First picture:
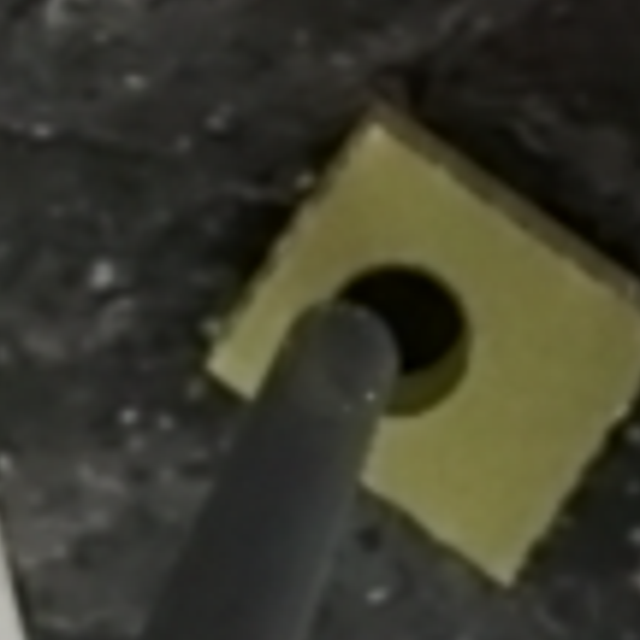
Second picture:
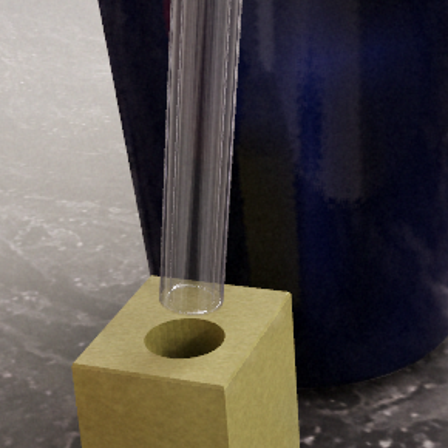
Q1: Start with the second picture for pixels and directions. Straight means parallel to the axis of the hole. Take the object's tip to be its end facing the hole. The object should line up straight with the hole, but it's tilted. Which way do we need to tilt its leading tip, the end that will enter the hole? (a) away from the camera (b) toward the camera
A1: b

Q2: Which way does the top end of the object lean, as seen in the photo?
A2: Right

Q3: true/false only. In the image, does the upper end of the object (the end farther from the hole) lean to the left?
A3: false

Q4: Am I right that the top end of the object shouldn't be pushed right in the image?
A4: Yes

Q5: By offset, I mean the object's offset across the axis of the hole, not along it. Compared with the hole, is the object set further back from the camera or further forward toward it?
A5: Further forward

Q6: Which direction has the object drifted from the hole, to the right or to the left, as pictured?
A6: It has drifted to the right.
